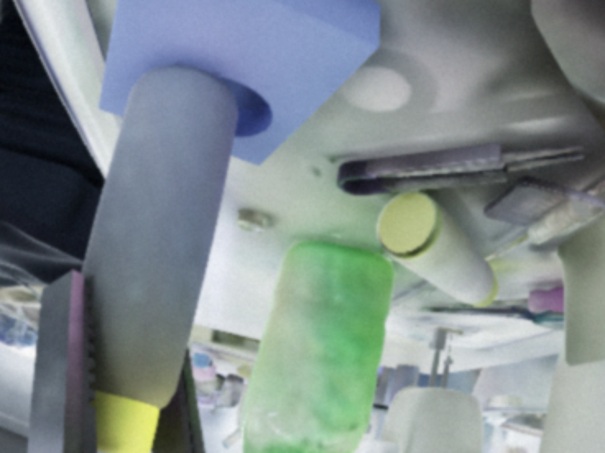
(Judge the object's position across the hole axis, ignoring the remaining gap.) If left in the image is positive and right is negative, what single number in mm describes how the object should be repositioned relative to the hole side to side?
-12.1 mm
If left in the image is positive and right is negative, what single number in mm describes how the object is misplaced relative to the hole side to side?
+12.1 mm
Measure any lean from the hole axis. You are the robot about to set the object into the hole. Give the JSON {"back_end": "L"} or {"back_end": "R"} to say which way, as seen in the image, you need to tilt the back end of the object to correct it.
{"back_end": "L"}
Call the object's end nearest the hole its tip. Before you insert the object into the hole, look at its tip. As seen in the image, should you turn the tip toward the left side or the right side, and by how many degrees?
The right side, 3 degrees
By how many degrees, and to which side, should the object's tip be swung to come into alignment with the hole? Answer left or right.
3 degrees, right
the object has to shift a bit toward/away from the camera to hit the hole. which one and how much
away, 7.0 mm
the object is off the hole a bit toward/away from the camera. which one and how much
toward, 7.0 mm
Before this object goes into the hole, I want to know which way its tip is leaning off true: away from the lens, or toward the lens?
Away from the lens
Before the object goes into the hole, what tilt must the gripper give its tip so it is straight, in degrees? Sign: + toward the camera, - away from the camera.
+9°
